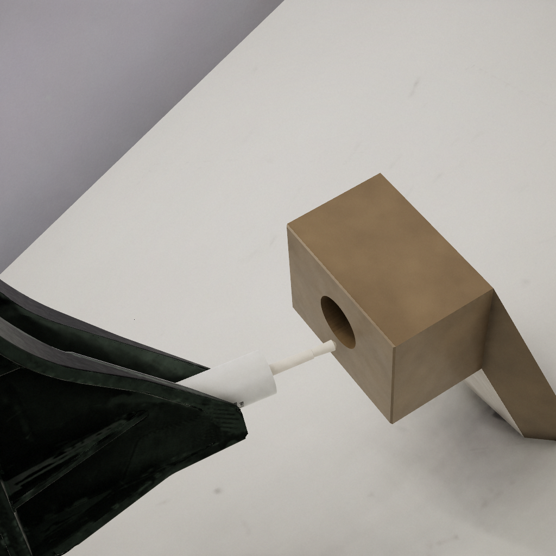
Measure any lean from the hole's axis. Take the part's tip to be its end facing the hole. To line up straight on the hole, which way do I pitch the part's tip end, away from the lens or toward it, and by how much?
Away from the lens, 4°

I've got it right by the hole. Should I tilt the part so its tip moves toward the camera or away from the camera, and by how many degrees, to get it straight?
Tip away from the camera, 4°

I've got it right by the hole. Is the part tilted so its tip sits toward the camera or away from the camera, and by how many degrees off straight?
Tip toward the camera, 4°

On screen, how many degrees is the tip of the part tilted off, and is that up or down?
8°, down

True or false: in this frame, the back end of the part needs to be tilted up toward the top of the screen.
False

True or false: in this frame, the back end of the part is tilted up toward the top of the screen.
True

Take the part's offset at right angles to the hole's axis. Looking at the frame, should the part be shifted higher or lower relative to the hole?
Higher

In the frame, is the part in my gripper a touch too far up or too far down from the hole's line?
down

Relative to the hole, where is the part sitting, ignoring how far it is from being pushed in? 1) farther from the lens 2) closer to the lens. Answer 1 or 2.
1

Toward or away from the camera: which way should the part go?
Toward the camera
